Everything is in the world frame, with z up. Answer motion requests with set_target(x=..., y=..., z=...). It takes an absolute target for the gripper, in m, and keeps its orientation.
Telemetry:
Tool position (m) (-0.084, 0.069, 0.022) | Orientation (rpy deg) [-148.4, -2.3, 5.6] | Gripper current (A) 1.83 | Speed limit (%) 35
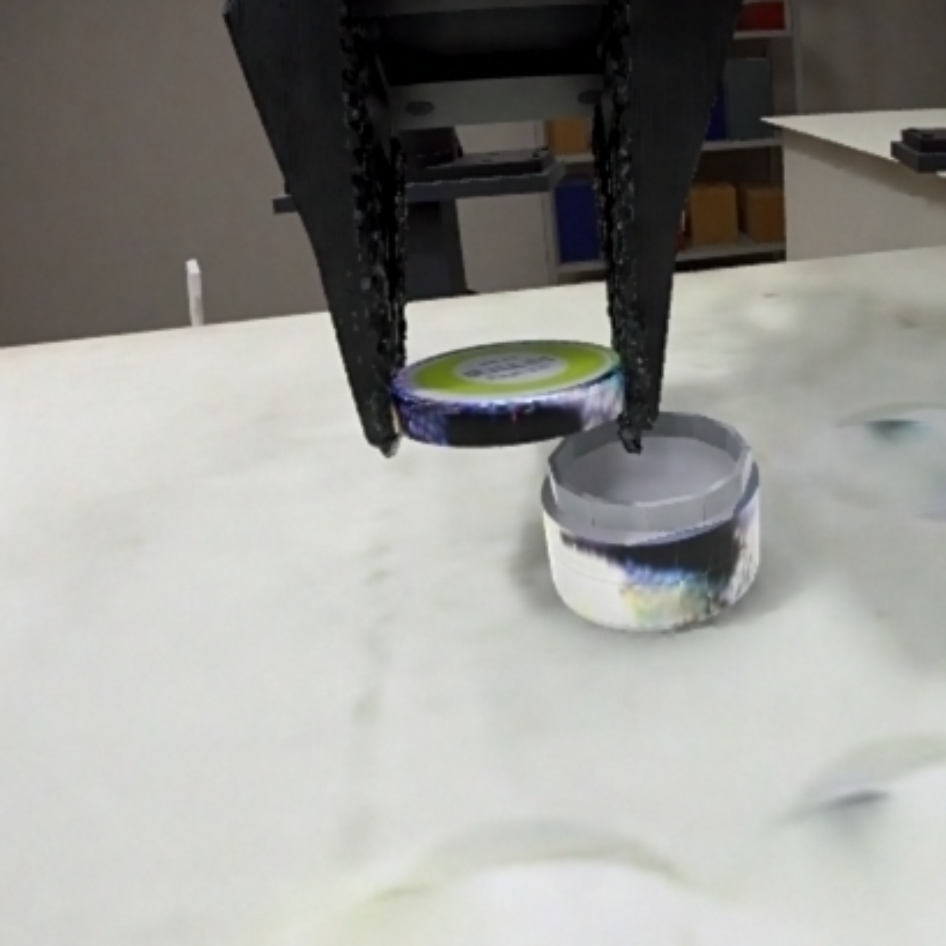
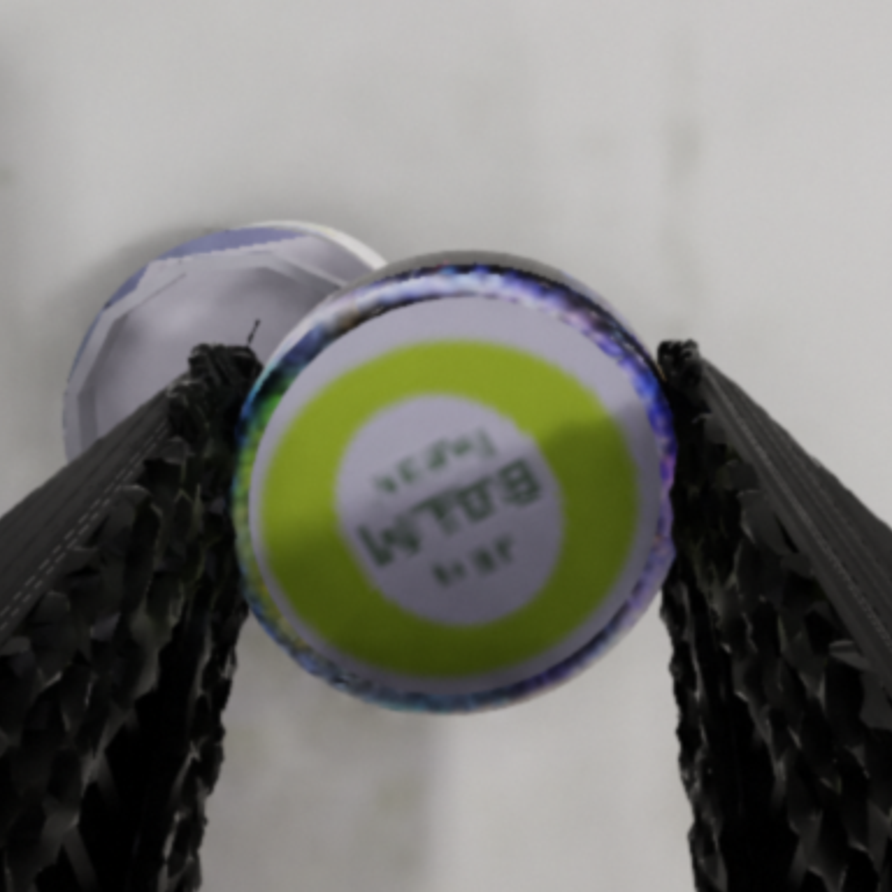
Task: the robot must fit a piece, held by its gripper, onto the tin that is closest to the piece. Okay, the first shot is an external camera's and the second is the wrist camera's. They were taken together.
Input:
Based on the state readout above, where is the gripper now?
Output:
(-0.084, 0.069, 0.022)

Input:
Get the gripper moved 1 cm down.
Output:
set_target(x=-0.084, y=0.069, z=0.012)
